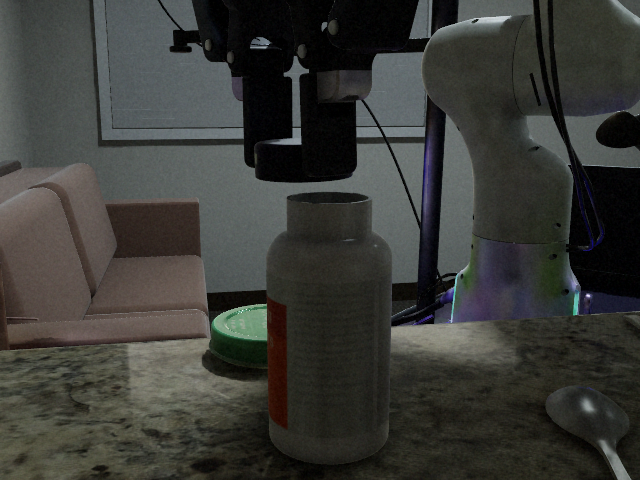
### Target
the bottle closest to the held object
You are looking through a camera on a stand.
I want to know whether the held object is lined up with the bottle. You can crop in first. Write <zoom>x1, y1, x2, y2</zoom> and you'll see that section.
<zoom>190, 70, 420, 300</zoom>
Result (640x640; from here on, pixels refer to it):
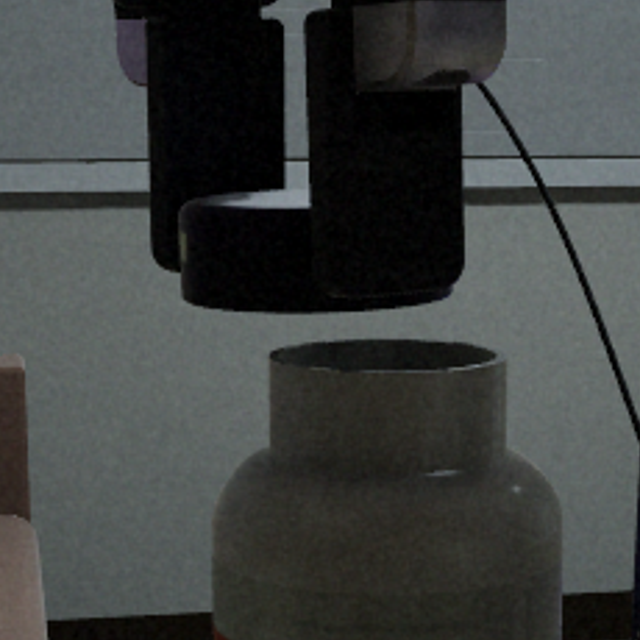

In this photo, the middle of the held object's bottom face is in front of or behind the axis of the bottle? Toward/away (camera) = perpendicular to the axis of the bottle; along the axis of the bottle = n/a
Behind

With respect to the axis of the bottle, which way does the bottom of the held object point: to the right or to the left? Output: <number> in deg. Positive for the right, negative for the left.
1
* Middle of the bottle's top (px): (388, 354)
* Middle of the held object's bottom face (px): (317, 296)
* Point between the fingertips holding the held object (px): (298, 283)
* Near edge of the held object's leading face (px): (314, 314)
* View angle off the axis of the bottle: 82°
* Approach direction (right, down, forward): [0.00, 0.98, 0.20]
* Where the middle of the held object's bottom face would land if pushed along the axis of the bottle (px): (317, 342)
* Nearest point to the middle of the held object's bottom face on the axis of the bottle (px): (388, 306)
